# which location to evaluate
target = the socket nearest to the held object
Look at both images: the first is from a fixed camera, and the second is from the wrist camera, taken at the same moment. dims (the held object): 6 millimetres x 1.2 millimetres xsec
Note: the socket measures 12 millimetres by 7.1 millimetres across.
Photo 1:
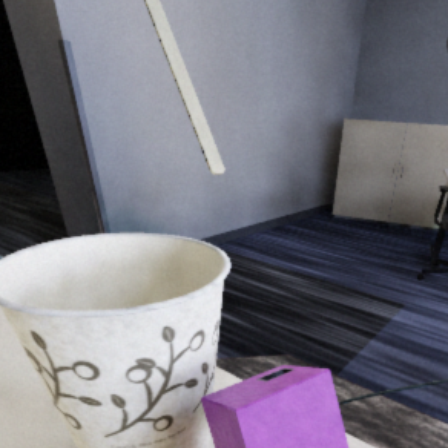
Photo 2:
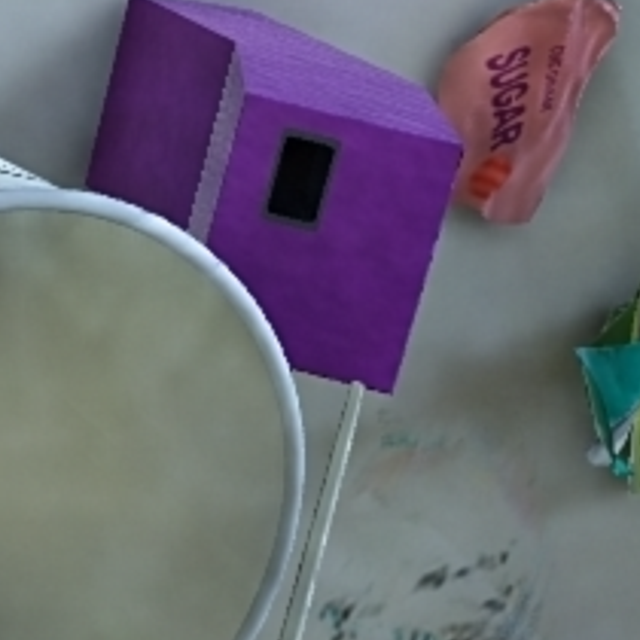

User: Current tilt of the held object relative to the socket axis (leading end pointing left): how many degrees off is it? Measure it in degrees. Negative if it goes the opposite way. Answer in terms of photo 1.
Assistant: -6
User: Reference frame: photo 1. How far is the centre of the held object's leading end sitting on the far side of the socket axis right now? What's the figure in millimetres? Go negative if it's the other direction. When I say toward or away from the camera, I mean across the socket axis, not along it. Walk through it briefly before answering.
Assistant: Photo 1: leading end at [218, 173], socket at [275, 374]
Photo 2: leading end at [353, 404], socket at [300, 179]
Let g be the gap along the axis, d the offset away from photo 1's camera, and s the offset to the right in photo 1
s ≈ -1.5 mm
In photo 1 it looks 76.8 mm out along the axis: 0.97 g + 0.23 d = 76.8
In photo 2 it looks 22.6 mm out along the axis: 0.27 g - 0.82 d - 0.51 s = 22.6
Solving: g = 79.3 mm, d = -0.5 mm
=> -0.5
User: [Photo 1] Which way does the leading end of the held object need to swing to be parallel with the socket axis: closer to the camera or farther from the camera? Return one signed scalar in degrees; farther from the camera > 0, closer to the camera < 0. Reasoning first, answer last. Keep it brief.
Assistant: If it were straight, the held object would be seen about 108° from end-on
It's seen about 117° from end-on
Its back end leans 117 - 108 = 9° farther from the camera, so its leading end points closer to the camera
=> 9
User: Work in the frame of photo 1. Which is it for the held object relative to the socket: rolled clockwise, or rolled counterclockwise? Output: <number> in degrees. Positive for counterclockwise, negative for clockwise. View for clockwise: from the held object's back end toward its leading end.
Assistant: 4
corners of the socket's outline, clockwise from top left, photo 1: [259, 378], [283, 369], [292, 370], [267, 380]
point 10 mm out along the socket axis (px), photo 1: [269, 350]
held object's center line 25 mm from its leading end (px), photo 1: [195, 112]
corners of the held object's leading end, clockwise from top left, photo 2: [353, 375], [365, 378], [353, 432], [341, 429]
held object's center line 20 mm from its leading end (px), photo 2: [331, 485]
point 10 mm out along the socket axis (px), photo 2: [305, 198]
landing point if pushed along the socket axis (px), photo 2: [295, 189]
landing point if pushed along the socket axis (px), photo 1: [272, 375]
